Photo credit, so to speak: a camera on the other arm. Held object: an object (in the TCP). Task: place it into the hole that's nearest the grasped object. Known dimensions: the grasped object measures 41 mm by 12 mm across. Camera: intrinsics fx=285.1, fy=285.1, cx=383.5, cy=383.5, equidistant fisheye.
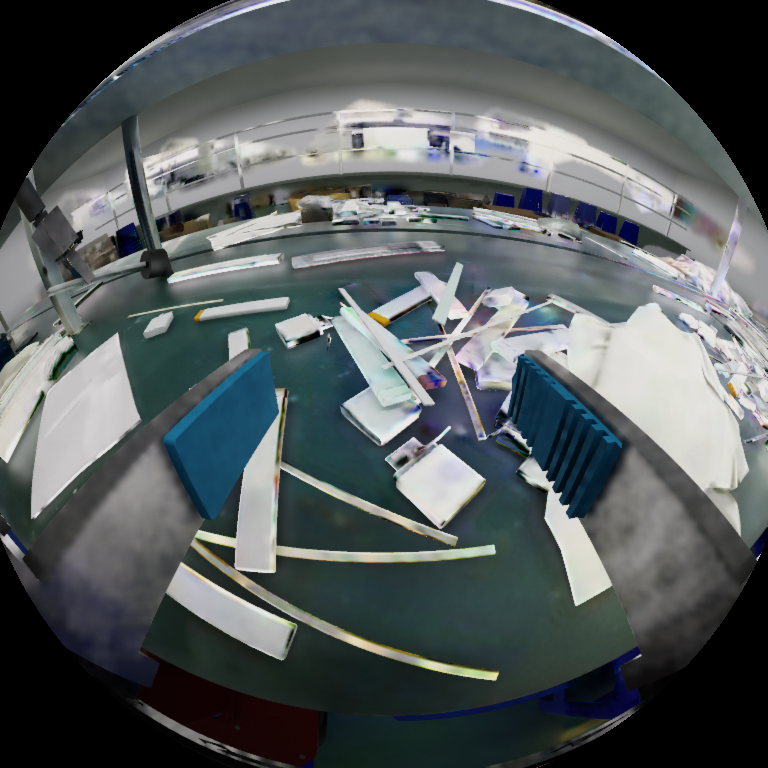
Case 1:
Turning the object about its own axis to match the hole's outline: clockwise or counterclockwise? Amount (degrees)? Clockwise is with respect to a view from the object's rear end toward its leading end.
Hard to tell from this view: somewhere between 15.0° clockwise and 13.0° counterclockwise. I'd look again from closer, or from another side.

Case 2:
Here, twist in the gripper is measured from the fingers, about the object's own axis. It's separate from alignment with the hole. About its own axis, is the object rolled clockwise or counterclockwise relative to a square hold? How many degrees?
Unclear from this view: somewhere between 1.0° counterclockwise and 29.0° counterclockwise. A closer look or another angle would help.

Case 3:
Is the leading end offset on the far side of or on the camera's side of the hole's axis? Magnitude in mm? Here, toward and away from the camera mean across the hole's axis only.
Hard to tell from this view: probably between 18.0 mm to the camera's side and 7.0 mm to the far side. A closer look or another angle would help.

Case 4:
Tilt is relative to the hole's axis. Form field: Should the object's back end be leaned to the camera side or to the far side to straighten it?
The back end should be leaned 3.1° to the far side.

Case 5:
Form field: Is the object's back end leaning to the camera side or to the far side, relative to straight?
The back end leans 3.1° to the camera side.

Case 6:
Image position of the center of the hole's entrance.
[145, 265]

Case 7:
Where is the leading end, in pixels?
[142, 265]

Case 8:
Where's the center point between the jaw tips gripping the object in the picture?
[87, 280]

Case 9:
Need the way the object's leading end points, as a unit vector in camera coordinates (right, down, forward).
[0.26, -0.42, 0.87]

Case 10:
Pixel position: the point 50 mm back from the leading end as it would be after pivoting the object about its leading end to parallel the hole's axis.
[124, 269]

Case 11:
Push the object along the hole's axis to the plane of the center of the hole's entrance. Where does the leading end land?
[144, 265]
